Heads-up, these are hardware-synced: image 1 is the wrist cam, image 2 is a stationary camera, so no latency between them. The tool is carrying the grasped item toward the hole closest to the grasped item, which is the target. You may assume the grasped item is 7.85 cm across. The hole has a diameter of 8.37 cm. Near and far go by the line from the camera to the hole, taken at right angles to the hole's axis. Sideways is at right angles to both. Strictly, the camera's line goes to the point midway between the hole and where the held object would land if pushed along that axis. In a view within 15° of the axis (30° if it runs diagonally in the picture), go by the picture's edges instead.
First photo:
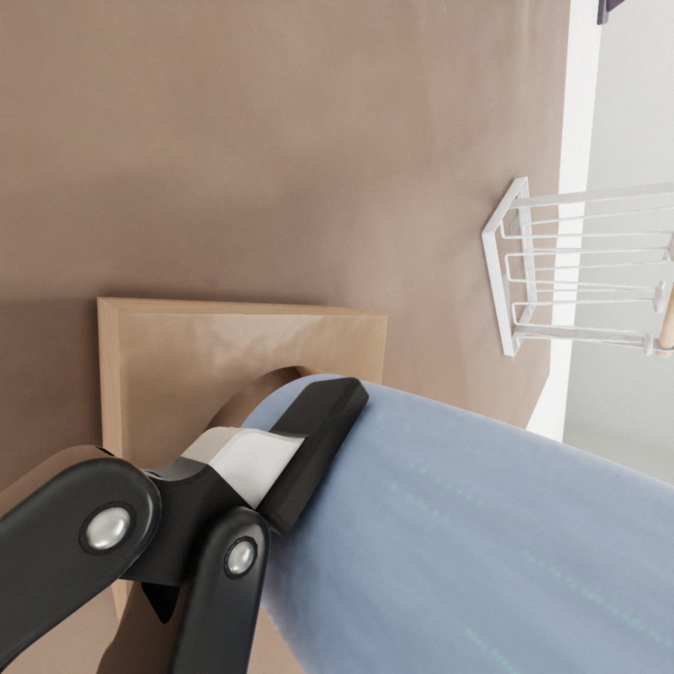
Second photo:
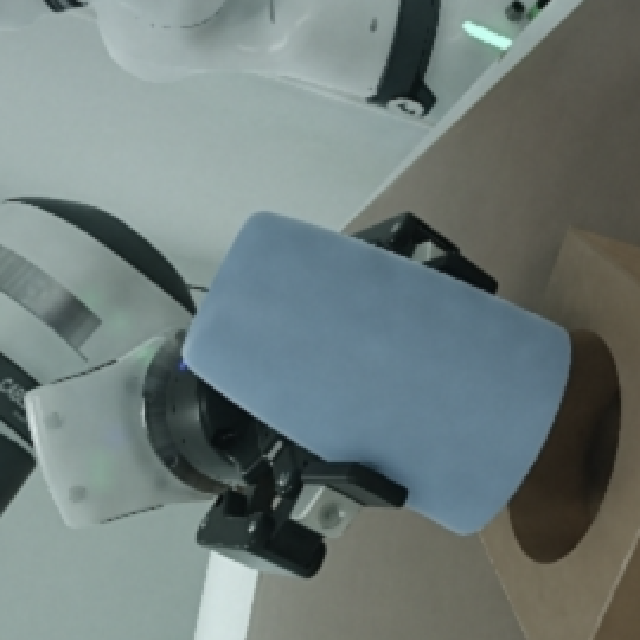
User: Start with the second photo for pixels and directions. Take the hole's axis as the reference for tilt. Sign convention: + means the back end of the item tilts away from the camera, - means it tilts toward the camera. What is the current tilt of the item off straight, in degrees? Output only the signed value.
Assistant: +5
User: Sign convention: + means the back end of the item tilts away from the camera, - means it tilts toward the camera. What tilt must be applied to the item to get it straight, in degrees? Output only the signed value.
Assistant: -5
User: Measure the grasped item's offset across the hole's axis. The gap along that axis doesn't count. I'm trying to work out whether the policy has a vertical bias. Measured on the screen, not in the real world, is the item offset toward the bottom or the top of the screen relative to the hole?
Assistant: Top
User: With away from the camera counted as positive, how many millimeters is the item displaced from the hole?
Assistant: -4 mm
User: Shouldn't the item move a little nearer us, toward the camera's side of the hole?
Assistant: No
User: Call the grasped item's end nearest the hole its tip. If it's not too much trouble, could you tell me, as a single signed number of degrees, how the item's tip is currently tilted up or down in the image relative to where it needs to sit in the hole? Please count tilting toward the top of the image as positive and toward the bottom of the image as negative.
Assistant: -14°
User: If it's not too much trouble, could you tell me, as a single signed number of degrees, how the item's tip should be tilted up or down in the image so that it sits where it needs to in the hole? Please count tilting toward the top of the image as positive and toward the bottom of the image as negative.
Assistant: +14°
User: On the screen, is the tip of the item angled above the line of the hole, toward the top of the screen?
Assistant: No
